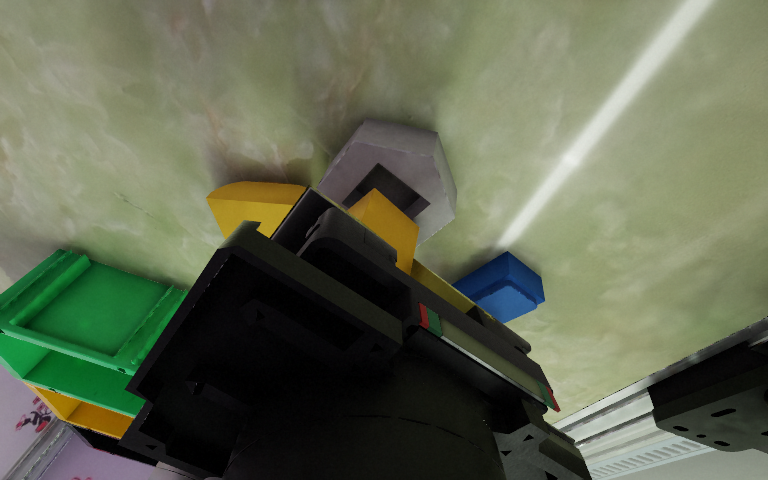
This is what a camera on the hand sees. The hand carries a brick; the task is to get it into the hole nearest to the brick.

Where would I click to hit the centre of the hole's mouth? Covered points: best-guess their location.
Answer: (384, 203)

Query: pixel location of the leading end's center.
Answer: (377, 223)

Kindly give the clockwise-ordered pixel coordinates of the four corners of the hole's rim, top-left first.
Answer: (378, 162), (431, 203), (390, 237), (341, 203)

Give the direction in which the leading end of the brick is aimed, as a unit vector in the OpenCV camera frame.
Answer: [0.20, -0.66, 0.72]

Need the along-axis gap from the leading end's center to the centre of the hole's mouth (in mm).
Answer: 2.6

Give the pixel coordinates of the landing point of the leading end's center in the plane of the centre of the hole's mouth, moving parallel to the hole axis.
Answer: (378, 220)

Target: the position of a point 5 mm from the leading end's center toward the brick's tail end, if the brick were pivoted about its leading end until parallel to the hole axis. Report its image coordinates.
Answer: (375, 229)

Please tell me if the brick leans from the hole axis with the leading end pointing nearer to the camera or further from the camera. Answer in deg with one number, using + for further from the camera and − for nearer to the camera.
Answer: 0

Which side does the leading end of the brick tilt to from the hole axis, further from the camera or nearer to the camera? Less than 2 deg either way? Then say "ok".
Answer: ok

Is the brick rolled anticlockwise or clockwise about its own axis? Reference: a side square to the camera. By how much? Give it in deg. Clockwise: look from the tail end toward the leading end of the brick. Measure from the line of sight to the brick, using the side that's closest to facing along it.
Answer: 27 deg clockwise

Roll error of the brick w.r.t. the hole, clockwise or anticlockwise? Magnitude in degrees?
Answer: 5 deg clockwise

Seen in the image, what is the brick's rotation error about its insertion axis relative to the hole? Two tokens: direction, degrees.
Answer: clockwise 5

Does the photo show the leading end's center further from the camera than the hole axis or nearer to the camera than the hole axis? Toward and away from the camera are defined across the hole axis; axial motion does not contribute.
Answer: Further

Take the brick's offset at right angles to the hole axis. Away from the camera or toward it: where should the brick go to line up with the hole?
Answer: Toward it
